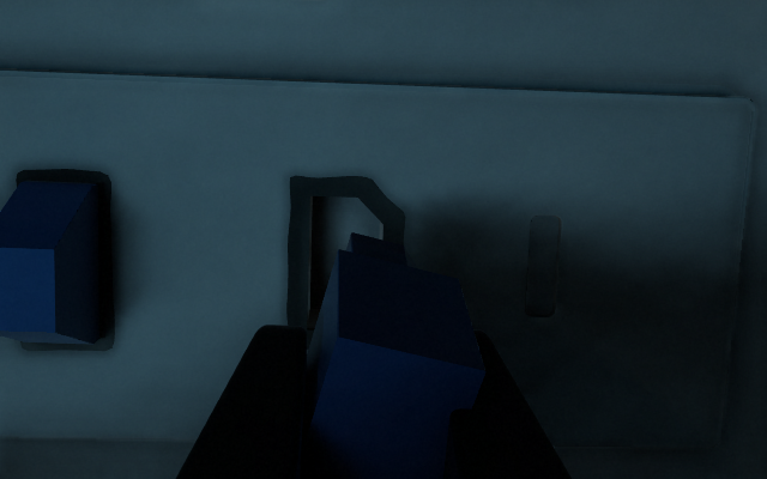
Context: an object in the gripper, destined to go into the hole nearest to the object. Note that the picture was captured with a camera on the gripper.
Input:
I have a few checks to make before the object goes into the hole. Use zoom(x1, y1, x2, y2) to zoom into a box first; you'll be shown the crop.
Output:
zoom(160, 99, 540, 479)
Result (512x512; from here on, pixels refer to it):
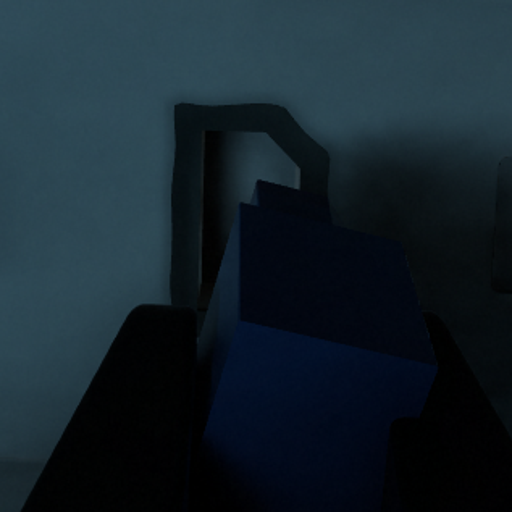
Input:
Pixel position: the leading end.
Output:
(276, 282)
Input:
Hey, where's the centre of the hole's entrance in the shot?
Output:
(249, 223)
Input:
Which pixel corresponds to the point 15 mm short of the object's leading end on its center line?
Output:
(281, 385)
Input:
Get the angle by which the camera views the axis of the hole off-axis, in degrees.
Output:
11.4
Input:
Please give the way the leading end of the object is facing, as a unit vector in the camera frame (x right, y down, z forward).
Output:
[-0.05, -0.39, 0.92]
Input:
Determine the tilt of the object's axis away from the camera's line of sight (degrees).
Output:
27.6
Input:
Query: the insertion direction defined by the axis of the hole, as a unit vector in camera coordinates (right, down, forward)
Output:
[-0.05, -0.17, 0.98]
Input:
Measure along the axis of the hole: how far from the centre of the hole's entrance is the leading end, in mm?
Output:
Hard to tell when looking along the axis: probably 13 to 25 mm. A side view would settle it.
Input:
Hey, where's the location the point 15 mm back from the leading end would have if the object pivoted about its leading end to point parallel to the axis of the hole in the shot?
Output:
(282, 338)
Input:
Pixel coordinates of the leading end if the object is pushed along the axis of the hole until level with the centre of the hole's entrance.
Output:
(269, 224)
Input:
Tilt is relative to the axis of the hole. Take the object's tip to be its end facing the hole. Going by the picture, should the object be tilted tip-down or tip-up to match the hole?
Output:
tip-down
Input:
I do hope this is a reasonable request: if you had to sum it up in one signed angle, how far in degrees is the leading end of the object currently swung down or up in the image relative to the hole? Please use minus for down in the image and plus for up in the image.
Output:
+13.3°
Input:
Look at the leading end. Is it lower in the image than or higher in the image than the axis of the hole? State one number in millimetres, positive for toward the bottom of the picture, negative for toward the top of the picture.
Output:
0
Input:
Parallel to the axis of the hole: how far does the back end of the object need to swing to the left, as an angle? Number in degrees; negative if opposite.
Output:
0.0
